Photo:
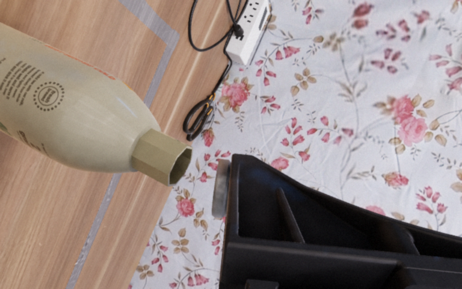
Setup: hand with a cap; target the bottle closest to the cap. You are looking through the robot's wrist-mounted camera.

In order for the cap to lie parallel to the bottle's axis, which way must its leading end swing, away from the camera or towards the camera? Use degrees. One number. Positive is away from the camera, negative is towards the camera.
8
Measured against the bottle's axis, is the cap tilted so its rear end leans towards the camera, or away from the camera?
away
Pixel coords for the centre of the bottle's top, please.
[180, 166]
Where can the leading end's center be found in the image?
[215, 187]
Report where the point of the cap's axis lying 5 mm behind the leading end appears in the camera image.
[224, 188]
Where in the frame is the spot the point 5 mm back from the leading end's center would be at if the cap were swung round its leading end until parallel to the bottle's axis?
[223, 191]
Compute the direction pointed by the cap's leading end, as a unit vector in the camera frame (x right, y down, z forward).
[-0.99, -0.12, 0.02]
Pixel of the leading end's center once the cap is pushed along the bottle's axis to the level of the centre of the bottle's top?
[179, 168]
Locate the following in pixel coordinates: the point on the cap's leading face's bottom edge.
[211, 216]
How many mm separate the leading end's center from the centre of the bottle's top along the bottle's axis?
24.4 mm
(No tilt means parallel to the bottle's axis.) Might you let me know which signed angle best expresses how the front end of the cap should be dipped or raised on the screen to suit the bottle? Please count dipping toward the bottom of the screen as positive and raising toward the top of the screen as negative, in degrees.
-20°
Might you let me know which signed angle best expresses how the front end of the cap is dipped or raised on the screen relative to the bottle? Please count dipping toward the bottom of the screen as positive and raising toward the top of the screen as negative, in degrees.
+20°
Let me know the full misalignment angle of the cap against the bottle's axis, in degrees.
21
